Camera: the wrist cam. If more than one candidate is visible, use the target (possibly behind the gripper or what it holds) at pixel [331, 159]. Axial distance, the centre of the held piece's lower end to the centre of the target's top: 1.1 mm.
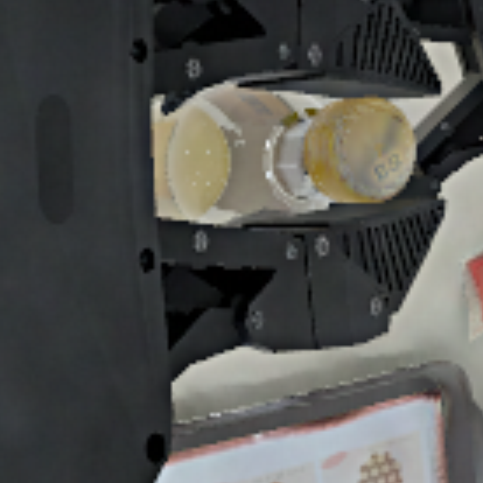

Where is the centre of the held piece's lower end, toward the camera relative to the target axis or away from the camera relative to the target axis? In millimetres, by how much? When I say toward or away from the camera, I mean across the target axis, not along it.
Away, 4.5 mm
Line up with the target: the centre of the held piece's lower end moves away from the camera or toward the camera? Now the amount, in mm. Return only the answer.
Toward, 4.5 mm
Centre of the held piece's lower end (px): (346, 151)
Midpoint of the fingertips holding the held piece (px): (401, 148)
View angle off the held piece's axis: 33 degrees
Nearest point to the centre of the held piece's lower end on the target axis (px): (333, 159)
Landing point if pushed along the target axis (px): (344, 151)
